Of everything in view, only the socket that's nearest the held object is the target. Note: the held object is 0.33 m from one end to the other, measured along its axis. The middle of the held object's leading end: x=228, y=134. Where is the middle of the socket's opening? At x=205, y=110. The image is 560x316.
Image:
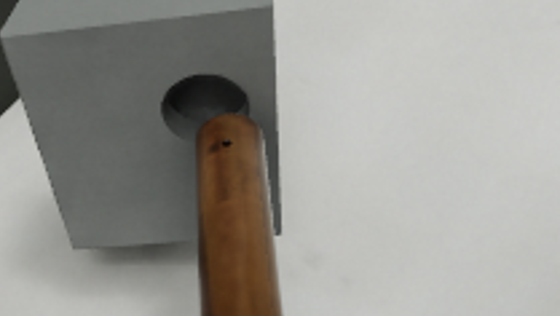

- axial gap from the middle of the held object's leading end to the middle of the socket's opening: 2.3 mm
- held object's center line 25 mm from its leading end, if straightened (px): x=226, y=193
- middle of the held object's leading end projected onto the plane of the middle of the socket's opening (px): x=228, y=129
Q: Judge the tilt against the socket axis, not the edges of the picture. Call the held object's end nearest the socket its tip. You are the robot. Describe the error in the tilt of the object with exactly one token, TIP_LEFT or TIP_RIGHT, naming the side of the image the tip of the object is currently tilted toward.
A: TIP_LEFT
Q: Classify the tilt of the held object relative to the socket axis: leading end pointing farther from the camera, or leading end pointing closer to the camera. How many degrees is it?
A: 0°
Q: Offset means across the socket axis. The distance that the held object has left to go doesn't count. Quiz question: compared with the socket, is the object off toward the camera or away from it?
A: Away from it
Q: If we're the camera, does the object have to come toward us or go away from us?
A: toward us
